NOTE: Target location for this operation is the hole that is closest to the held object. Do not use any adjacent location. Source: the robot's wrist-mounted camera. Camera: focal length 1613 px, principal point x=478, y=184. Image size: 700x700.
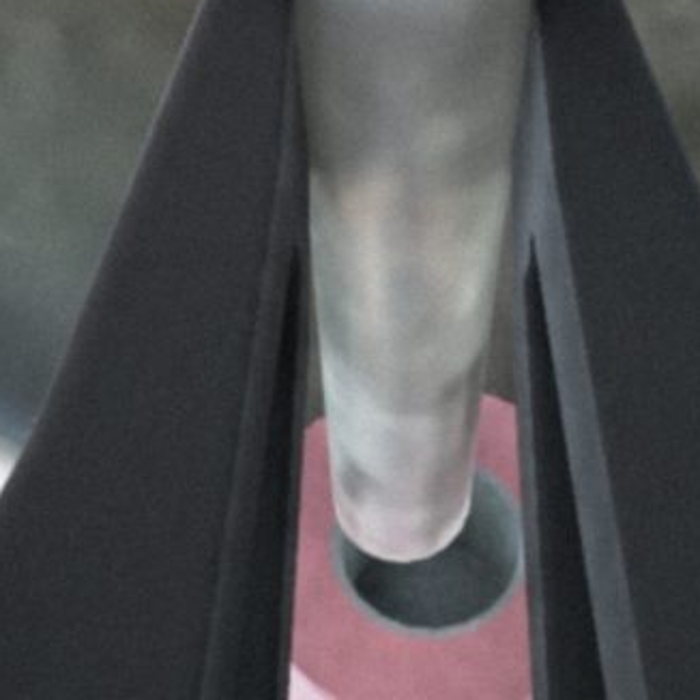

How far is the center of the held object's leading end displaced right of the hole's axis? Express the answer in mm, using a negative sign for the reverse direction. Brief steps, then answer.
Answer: Leading end at x=401, y=500, hole at x=430, y=542
Gap along the axis ≈ 14.4 mm
Pushed straight in, it lands at x=400, y=567
Its miss has a component of 29.3 px left
Scale that way ≈ 9.96 px/mm
Offset = 29.3 / 9.96 = 2.9 mm
=> -2.9
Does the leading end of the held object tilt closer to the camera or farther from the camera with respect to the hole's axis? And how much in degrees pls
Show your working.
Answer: Leading end at x=401, y=500
50 mm back along its center line: x=407, y=238
If it were straight, that would be at x=409, y=165
The difference has a component of 69.7 px closer to the camera
At about 11.81 px/mm, that's 69.7 / 11.81 = 5.9 mm
Its back end leans asin(5.9 / 50) = 7° that way, so its leading end points farther from the camera
=> farther, 7°
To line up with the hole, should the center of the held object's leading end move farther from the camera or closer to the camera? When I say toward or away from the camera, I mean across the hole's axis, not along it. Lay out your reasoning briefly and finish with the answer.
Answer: Leading end at x=401, y=500, hole at x=430, y=542
Gap along the axis ≈ 14.4 mm
Pushed straight in, it lands at x=400, y=567
Its miss has a component of 25.5 px closer to the camera
Scale that way ≈ 9.26 px/mm
Offset = 25.5 / 9.26 = 2.8 mm
=> farther
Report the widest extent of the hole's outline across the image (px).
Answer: 178 px
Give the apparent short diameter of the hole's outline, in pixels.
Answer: 164 px
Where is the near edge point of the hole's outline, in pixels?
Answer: x=427, y=629
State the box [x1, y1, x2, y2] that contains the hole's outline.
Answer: [341, 463, 519, 627]
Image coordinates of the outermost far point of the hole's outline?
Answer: x=433, y=461
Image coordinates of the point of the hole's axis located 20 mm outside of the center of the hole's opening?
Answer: x=436, y=446
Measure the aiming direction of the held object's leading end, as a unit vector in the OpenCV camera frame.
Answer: [-0.05, 0.52, 0.86]
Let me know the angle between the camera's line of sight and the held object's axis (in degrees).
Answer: 20°
